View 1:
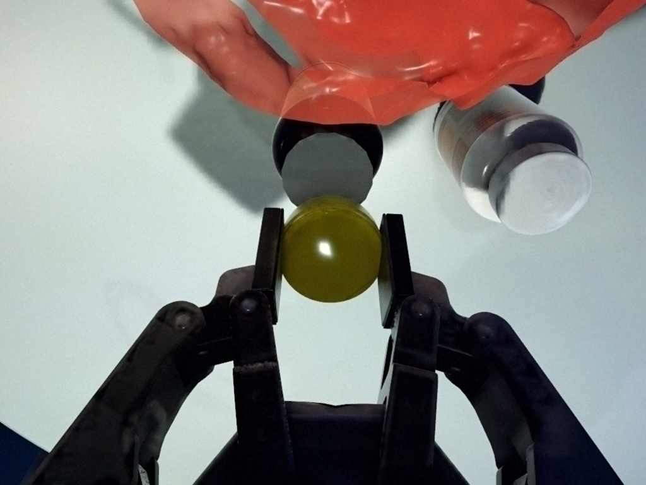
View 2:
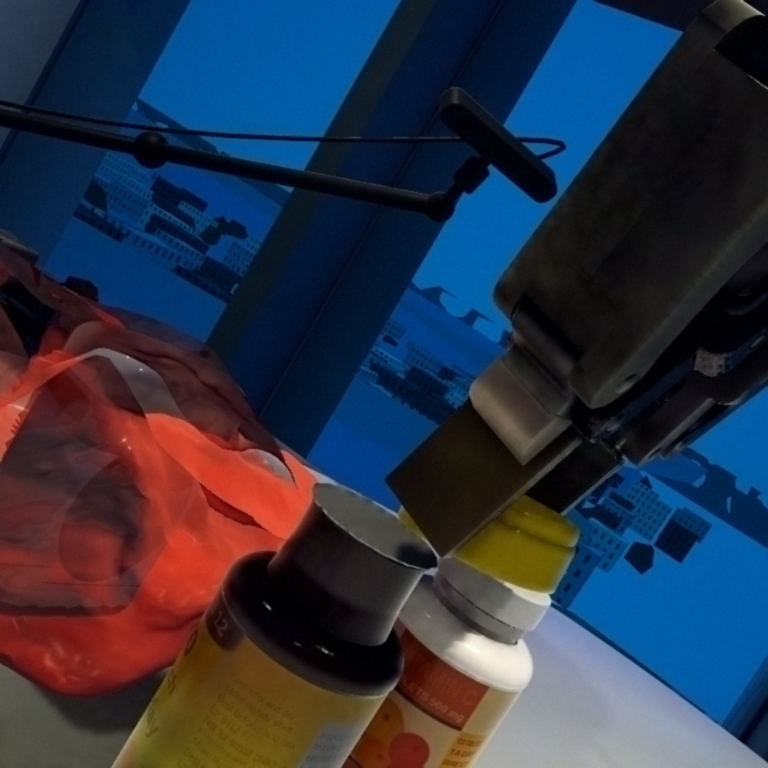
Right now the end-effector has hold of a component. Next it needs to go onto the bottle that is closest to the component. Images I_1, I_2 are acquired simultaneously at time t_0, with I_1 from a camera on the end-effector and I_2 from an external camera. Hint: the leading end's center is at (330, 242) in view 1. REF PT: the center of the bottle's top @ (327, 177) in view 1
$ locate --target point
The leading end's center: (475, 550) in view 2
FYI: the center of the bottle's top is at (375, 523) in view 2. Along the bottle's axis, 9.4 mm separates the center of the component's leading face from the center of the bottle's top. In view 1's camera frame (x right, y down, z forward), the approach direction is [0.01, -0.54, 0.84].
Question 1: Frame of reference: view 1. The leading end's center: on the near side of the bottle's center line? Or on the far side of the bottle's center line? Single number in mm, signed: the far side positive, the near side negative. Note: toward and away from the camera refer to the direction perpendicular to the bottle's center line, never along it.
24.0
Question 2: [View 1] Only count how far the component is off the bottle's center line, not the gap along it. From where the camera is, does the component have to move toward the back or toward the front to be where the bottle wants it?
front
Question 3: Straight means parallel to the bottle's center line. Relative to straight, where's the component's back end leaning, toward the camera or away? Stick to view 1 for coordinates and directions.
It's leaning toward the camera.
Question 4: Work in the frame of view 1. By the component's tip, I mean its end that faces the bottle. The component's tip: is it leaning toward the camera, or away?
away
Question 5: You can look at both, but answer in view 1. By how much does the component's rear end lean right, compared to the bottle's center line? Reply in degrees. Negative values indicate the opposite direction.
1
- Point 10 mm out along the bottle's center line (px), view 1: (327, 189)
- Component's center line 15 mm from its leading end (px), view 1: (331, 259)
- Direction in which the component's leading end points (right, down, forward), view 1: [-0.01, -0.42, 0.91]
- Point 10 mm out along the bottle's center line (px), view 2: (396, 489)
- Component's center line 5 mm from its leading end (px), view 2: (484, 531)
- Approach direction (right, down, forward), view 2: [-0.52, 0.85, 0.11]
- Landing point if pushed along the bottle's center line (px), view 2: (453, 583)
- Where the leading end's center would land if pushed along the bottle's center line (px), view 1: (330, 230)
